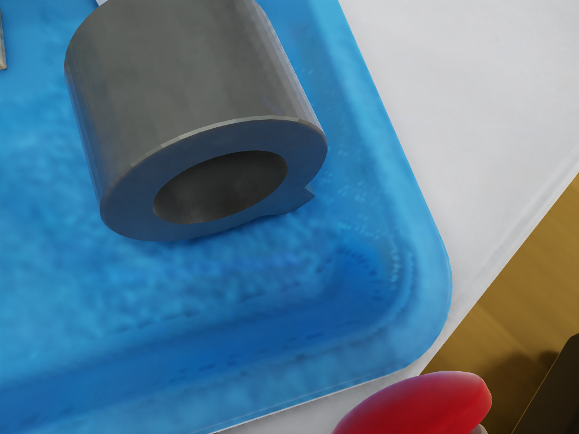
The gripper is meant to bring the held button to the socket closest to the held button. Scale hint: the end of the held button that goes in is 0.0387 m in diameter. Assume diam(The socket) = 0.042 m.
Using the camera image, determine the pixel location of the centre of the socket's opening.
(223, 191)
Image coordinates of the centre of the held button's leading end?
(392, 392)
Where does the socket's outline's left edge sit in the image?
(157, 217)
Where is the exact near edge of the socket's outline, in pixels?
(204, 161)
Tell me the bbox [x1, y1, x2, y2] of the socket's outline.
[152, 150, 287, 223]
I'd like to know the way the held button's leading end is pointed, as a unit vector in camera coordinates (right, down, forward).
[-0.41, -0.88, 0.23]
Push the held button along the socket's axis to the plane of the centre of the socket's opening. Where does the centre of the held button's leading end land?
(285, 149)
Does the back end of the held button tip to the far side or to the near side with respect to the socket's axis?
far side
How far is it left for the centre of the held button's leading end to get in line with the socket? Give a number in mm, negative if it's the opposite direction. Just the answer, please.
21.2
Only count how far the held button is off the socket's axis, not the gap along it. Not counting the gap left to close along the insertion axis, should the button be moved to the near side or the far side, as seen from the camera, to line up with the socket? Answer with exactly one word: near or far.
far
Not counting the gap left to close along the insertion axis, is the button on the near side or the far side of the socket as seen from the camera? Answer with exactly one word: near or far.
near
